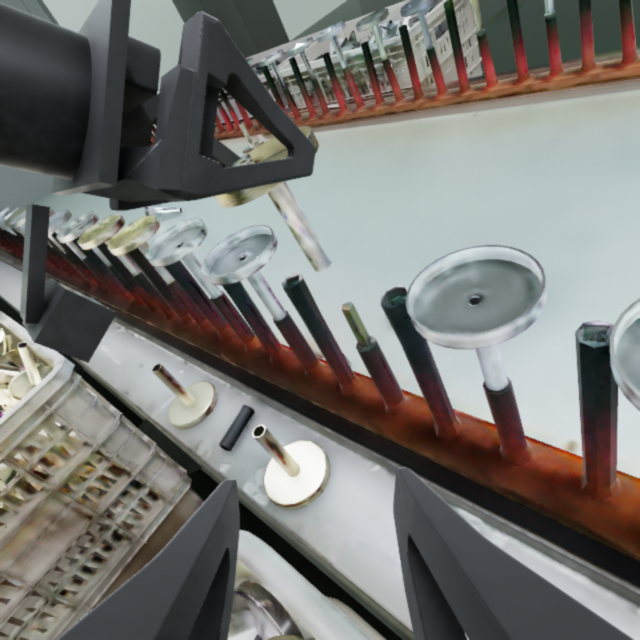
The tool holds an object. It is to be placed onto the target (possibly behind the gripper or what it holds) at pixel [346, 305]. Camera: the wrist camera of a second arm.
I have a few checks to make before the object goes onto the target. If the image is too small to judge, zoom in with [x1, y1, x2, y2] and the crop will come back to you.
[270, 230, 390, 350]
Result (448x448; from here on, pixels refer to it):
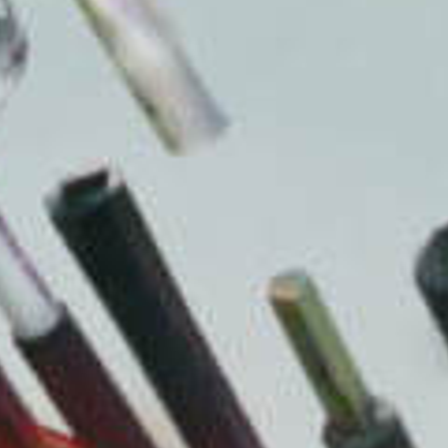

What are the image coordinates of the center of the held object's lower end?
(198, 133)

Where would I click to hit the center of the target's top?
(286, 283)

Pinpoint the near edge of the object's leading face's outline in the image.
(205, 148)

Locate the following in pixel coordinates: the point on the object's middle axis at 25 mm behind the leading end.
(127, 15)

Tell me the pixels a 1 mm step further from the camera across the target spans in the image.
3.3

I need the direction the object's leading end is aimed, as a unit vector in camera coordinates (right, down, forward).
[0.46, 0.70, 0.54]

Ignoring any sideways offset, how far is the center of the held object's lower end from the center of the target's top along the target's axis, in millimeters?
35.0 mm

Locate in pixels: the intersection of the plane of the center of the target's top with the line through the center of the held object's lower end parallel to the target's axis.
(273, 278)

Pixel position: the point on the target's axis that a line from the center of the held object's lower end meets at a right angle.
(211, 137)

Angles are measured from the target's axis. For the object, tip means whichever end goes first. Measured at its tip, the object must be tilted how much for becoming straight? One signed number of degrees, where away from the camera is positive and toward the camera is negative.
+4°

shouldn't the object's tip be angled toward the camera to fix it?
no

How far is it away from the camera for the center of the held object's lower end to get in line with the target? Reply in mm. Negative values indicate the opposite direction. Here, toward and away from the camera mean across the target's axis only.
-3.1
